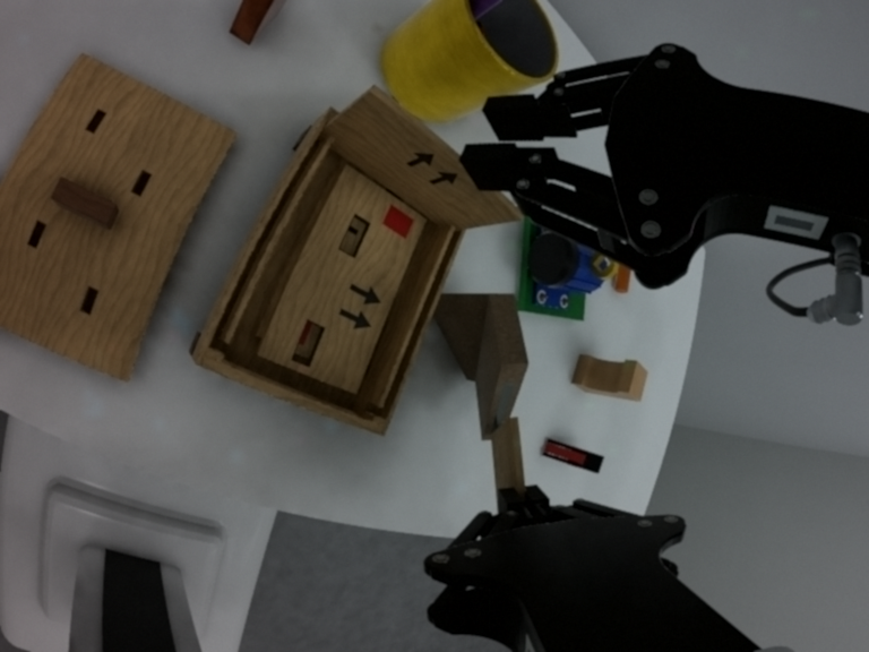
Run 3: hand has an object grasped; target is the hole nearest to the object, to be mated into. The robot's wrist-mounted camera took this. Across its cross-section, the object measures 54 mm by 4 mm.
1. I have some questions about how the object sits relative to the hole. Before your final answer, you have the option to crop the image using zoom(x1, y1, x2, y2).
zoom(410, 330, 580, 500)
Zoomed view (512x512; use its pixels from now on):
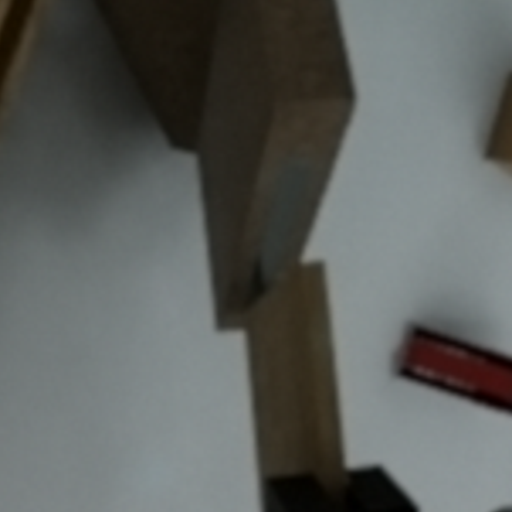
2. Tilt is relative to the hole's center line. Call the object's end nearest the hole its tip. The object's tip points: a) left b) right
b
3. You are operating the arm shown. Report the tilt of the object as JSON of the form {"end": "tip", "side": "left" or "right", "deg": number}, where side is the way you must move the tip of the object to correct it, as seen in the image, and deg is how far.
{"end": "tip", "side": "left", "deg": 2}
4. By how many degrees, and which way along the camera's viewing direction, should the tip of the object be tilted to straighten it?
15° away from the camera
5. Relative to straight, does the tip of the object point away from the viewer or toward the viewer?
toward
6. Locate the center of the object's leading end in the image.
(279, 289)
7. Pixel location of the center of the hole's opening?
(274, 244)
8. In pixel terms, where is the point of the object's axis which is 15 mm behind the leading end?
(287, 374)
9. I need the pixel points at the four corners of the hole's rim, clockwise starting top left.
(284, 167), (313, 165), (266, 306), (243, 308)
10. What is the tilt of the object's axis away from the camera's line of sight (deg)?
82
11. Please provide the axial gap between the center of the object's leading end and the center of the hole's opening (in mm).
8.9
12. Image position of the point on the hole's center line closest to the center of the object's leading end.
(281, 290)
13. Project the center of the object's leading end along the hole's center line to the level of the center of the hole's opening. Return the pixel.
(272, 244)
